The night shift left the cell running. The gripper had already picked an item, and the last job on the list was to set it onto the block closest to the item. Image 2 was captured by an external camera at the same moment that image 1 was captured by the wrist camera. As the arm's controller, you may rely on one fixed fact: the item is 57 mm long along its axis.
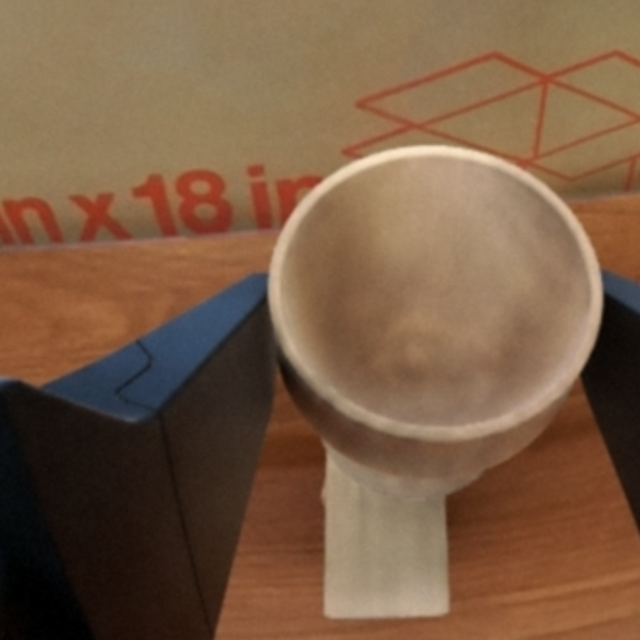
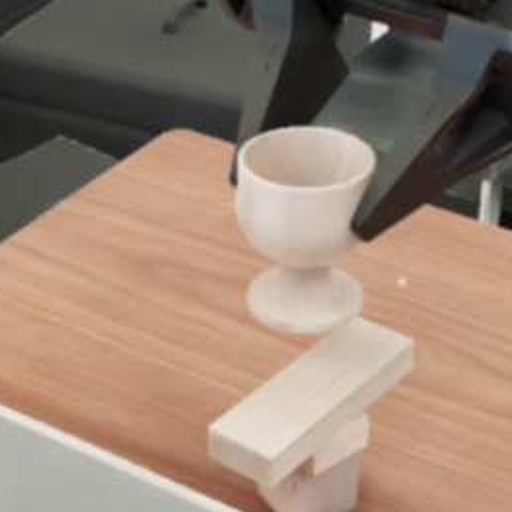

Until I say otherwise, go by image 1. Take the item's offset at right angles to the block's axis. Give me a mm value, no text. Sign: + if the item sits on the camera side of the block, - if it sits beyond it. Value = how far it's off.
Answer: 0.8
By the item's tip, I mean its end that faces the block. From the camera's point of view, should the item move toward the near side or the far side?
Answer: Toward the far side.
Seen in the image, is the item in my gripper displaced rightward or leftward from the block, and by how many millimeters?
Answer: Rightward, 6.1 mm
